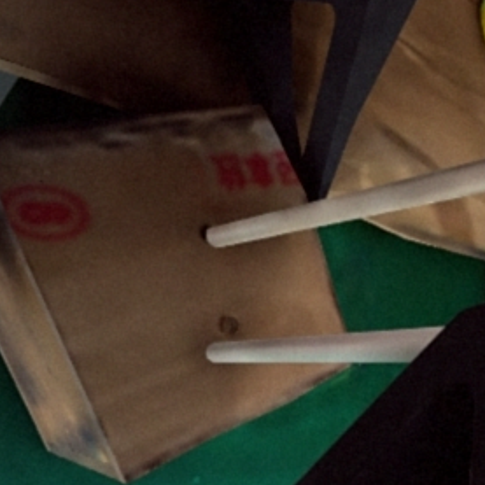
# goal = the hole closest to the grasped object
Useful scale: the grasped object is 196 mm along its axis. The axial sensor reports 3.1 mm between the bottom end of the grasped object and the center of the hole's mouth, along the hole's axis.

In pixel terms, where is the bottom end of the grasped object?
(214, 352)
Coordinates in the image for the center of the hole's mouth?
(230, 325)
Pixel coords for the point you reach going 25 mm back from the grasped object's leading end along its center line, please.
(257, 351)
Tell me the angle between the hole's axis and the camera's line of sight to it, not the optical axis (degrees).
26°
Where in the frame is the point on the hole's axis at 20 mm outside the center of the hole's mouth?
(271, 324)
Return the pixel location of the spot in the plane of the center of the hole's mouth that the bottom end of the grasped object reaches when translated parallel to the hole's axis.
(209, 352)
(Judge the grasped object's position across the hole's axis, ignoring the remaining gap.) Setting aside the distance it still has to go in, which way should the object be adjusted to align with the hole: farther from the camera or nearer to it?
Farther
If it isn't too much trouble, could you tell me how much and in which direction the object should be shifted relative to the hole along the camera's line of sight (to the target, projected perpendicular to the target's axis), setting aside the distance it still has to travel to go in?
5.5 mm away from the camera
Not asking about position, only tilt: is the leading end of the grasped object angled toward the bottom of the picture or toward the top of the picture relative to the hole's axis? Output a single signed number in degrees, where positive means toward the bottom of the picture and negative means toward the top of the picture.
2
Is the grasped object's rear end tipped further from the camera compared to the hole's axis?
no
